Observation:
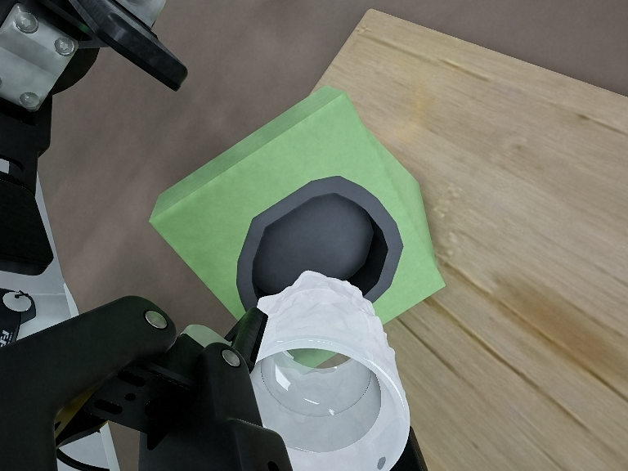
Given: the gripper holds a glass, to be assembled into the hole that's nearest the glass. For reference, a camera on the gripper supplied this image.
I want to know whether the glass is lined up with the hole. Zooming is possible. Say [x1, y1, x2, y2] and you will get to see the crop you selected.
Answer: [150, 50, 530, 430]
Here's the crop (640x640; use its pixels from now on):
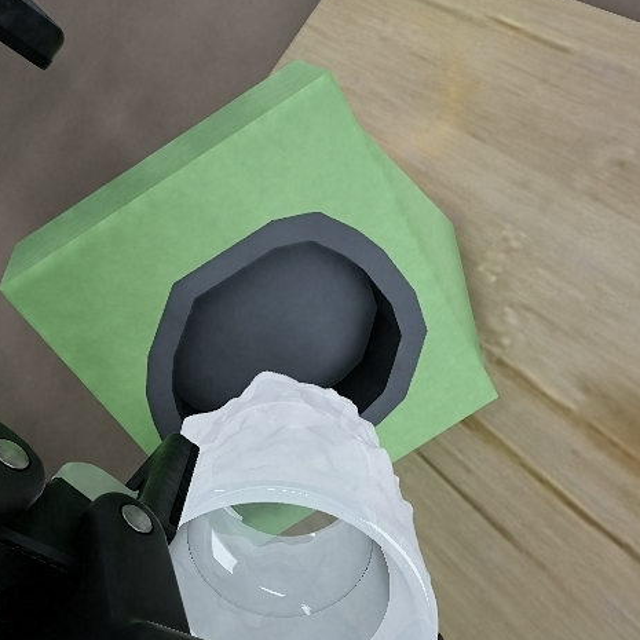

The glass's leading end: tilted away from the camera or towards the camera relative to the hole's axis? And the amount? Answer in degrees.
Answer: Away, 12°

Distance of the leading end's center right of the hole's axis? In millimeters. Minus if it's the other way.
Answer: -12.2

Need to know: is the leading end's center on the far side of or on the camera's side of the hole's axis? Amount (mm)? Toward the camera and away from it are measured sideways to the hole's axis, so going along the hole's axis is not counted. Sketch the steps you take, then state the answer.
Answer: Leading end at (275, 469), hole at (283, 359)
Gap along the axis ≈ 7.8 mm
Pushed straight in, it lands at (269, 451)
Its miss has a component of 80.0 px away from the camera
Scale that way ≈ 3.23 px/mm
Offset = 80.0 / 3.23 = 24.8 mm
=> Far side, 24.8 mm

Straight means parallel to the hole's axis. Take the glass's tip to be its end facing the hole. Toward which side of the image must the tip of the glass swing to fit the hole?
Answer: Left

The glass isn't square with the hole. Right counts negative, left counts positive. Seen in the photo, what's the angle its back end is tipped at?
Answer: 12°
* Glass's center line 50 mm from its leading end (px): (259, 605)
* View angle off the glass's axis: 30°
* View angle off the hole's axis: 31°
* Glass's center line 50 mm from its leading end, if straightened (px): (330, 626)
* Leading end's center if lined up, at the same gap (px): (290, 374)
